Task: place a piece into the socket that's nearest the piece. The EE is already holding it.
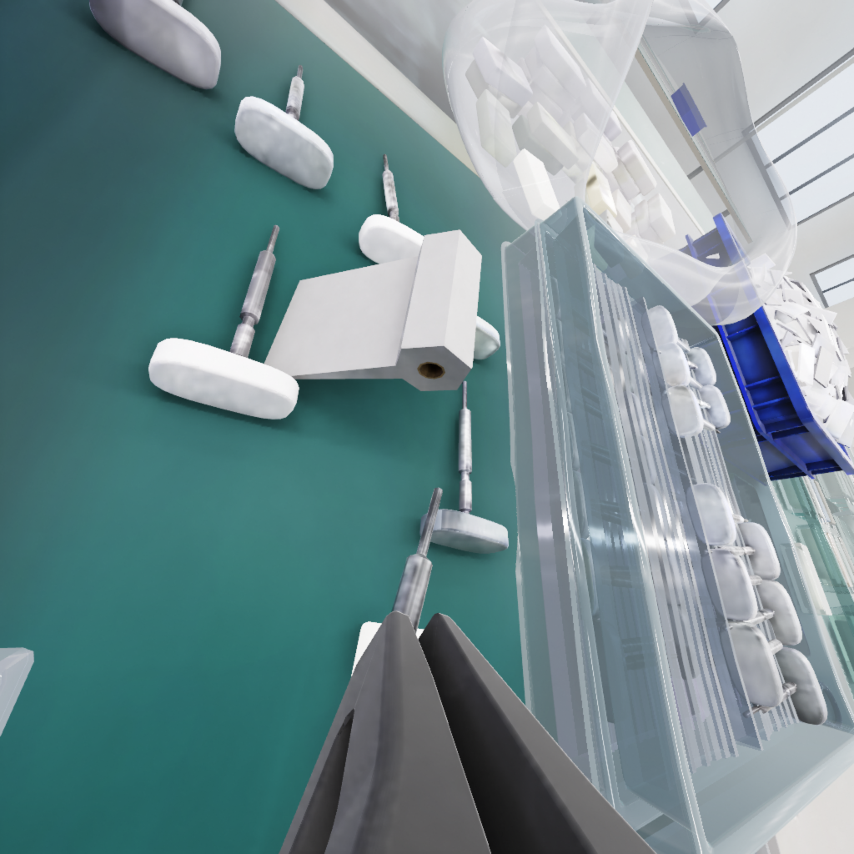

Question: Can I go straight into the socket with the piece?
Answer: Not yet. Swing the piece's back end 8 deg right and 13 deg away from the camera, pivoting on its leading end. Shift the piece 6 mm left and 4 mm toward the camera. Then slide it straight in.
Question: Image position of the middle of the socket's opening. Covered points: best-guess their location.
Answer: (431, 370)
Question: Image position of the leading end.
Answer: (438, 488)
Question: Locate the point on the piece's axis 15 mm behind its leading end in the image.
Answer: (424, 544)
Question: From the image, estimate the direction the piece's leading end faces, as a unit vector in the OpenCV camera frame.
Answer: [0.24, -0.72, 0.65]
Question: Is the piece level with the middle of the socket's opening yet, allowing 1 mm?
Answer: No
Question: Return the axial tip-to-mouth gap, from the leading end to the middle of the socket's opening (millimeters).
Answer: 33 mm
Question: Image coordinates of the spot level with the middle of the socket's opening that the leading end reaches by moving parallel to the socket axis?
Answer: (451, 382)
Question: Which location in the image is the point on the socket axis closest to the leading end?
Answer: (414, 479)
